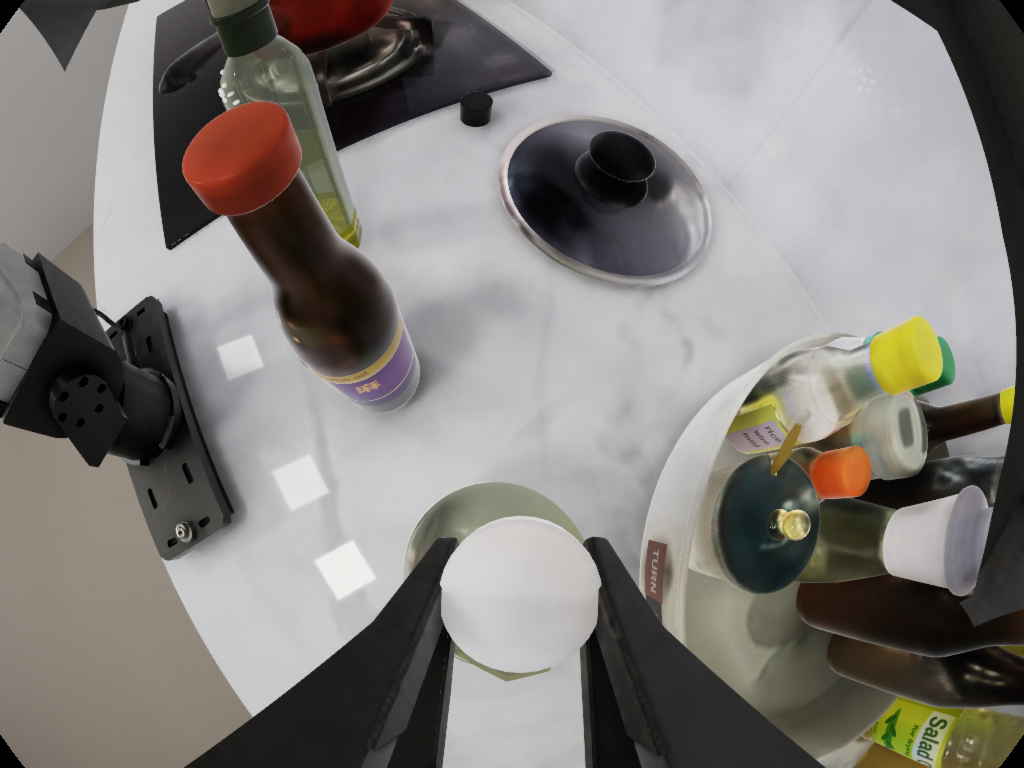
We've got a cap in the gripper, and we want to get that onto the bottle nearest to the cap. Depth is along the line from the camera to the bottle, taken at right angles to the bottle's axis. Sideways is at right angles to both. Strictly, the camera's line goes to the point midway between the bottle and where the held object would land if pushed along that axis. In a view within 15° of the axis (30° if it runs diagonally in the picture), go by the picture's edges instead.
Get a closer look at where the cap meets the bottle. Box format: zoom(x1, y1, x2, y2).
zoom(370, 410, 690, 730)
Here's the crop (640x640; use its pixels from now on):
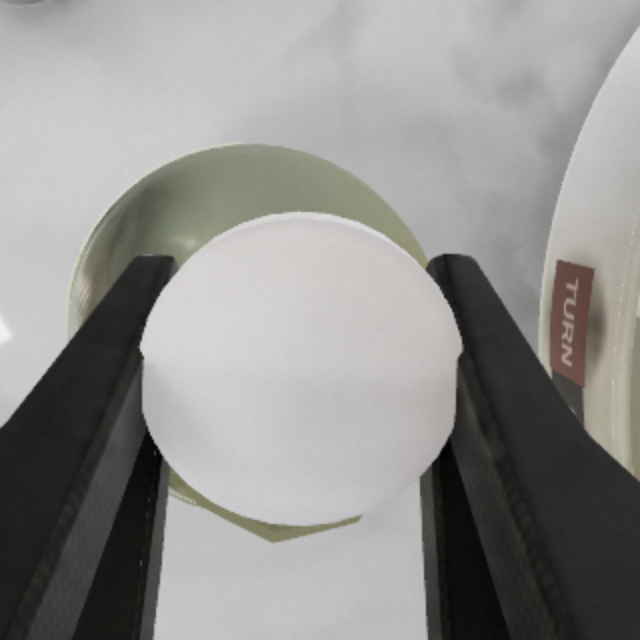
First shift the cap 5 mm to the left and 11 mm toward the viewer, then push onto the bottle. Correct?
Not yet. That move goes the wrong way. Swing the cap's back end 6 degrees to the right, pivoting on its leading end. Shift the cap 5 mm to the left and 11 mm away from the viewer. Then push it straight on.
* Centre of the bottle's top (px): (291, 443)
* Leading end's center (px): (300, 355)
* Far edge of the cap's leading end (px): (354, 478)
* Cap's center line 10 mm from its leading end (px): (301, 379)
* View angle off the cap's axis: 14 degrees
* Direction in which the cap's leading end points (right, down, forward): [0.01, 0.24, 0.97]
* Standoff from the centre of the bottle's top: 5 mm
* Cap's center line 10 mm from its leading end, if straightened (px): (313, 377)
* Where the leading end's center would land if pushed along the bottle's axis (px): (295, 345)
